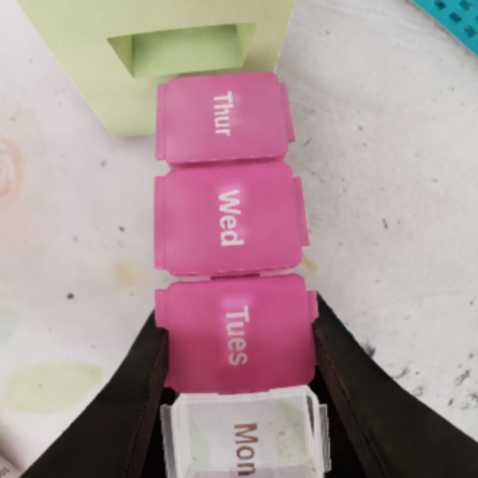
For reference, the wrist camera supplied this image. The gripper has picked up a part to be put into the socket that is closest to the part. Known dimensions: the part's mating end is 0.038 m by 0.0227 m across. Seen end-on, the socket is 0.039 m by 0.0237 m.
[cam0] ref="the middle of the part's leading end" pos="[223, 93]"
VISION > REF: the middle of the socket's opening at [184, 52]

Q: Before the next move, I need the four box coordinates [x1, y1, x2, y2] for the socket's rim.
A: [106, 23, 256, 77]

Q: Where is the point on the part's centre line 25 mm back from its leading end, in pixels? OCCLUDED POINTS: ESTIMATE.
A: [228, 166]

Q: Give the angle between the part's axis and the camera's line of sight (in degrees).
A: 57

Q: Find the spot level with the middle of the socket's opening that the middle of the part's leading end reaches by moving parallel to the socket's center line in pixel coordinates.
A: [221, 79]

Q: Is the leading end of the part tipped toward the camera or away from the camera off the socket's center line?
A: Away

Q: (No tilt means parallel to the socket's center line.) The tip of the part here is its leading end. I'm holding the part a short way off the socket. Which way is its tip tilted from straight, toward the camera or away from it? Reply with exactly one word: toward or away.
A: away

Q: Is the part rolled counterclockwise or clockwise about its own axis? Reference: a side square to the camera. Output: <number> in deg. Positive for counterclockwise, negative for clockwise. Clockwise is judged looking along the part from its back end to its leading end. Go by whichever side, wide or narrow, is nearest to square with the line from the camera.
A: 1

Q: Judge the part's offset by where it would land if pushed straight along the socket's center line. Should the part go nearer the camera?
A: Yes

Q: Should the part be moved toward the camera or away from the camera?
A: toward the camera
